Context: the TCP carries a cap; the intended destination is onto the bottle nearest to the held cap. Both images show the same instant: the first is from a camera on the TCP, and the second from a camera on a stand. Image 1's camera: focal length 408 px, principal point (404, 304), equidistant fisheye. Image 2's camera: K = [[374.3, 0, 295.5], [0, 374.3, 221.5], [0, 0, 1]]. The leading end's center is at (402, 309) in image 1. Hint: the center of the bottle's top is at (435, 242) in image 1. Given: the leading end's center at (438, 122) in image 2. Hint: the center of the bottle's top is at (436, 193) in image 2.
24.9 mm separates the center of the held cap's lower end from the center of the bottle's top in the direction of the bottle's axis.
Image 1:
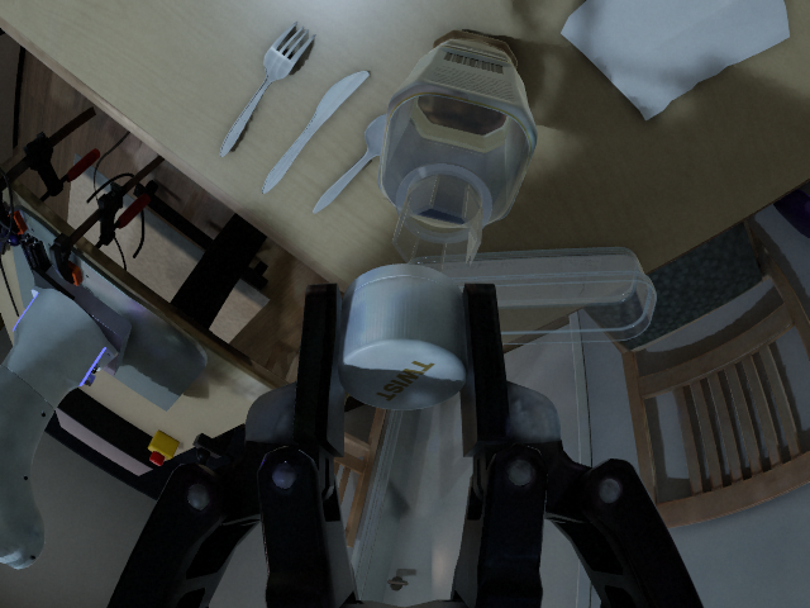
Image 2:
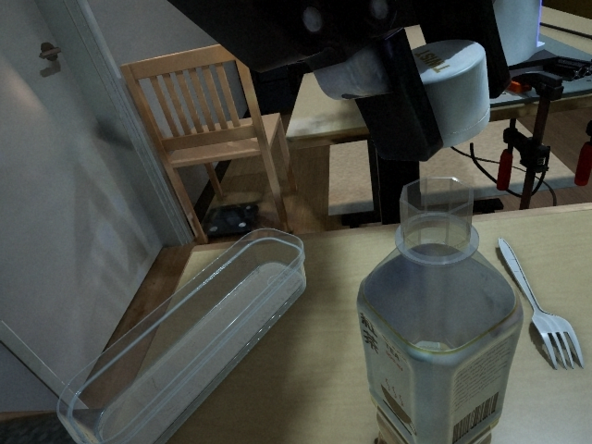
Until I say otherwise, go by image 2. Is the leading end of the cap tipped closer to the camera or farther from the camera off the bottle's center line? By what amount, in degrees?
farther, 8°
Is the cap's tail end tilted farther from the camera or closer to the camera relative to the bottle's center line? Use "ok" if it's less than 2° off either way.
closer
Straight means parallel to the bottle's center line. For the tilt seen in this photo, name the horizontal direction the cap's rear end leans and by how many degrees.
Left, 6°
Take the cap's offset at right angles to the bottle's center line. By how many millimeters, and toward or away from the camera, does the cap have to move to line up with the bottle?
6 mm toward the camera.
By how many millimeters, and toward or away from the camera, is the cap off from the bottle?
6 mm away from the camera.
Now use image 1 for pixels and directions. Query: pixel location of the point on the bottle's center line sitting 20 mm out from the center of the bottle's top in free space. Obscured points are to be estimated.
(425, 290)
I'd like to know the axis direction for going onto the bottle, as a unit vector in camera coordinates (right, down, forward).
[0.18, -0.72, 0.67]
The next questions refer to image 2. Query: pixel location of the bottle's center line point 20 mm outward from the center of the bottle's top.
(436, 143)
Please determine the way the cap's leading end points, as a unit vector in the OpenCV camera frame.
[0.33, 0.71, 0.63]
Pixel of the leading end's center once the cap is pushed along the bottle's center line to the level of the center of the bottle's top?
(437, 184)
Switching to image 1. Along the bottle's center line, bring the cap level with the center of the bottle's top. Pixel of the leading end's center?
(417, 249)
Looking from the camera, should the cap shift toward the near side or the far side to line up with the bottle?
Near side
